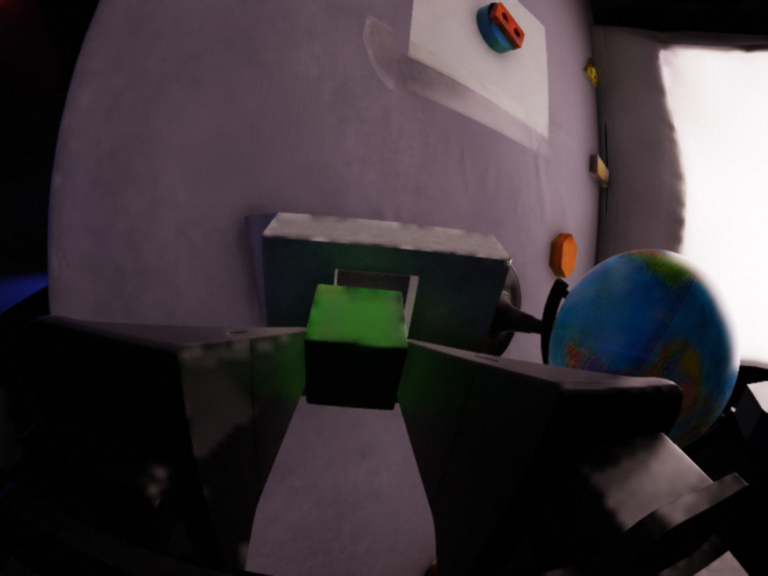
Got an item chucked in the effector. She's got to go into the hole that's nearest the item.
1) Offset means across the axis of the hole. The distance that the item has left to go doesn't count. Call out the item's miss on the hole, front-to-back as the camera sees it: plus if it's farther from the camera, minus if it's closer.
+2 mm
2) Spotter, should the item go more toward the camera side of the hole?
Yes
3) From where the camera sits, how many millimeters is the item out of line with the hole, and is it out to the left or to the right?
6 mm, to the left
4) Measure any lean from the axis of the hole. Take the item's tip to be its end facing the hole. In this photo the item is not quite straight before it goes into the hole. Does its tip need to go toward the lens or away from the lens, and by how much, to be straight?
Away from the lens, 2°
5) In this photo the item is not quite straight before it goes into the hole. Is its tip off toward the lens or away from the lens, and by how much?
Toward the lens, 2°
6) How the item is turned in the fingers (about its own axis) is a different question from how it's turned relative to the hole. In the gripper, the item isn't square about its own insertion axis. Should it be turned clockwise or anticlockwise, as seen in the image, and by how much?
clockwise, 2°
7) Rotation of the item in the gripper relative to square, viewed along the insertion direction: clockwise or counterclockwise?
Counterclockwise
